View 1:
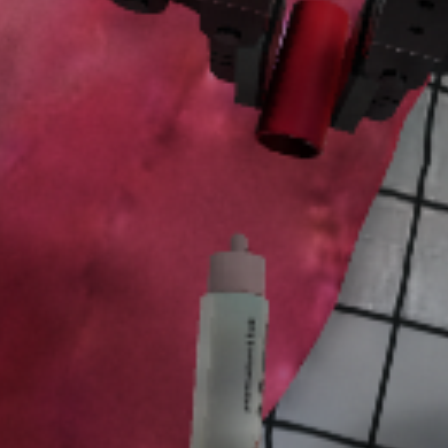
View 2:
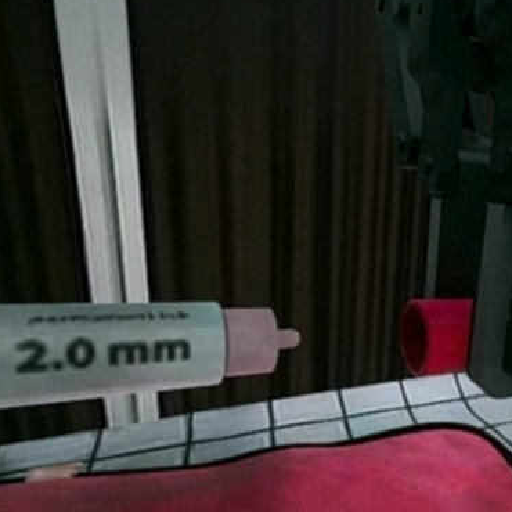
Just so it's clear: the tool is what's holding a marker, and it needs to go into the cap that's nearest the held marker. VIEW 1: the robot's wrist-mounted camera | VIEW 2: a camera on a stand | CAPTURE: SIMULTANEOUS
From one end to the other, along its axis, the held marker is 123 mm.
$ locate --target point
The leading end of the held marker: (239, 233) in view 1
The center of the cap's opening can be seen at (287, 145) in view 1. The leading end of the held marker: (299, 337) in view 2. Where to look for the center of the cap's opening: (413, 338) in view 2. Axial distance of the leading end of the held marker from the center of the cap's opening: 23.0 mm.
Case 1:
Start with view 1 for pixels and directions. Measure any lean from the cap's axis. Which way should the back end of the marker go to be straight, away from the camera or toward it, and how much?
Away from the camera, 5 degrees.
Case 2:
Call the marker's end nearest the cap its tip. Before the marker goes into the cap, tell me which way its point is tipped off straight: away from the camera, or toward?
Away
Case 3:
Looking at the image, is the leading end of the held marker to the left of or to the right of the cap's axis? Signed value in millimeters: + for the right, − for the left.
-5.8
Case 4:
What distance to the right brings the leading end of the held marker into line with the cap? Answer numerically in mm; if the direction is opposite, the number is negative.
5.8
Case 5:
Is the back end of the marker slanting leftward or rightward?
It slants rightward.
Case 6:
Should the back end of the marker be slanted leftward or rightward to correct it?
It should be slanted leftward.
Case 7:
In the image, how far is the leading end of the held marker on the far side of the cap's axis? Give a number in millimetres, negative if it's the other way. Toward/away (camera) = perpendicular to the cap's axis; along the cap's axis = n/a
0.2
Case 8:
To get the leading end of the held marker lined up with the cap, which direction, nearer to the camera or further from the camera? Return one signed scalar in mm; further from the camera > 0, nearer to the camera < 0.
-0.2
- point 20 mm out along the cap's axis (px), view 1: (267, 227)
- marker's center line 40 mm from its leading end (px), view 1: (227, 410)
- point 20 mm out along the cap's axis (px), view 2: (318, 345)
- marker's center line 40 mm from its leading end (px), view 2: (42, 353)
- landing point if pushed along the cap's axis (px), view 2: (403, 330)
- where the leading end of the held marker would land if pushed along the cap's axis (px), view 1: (263, 139)
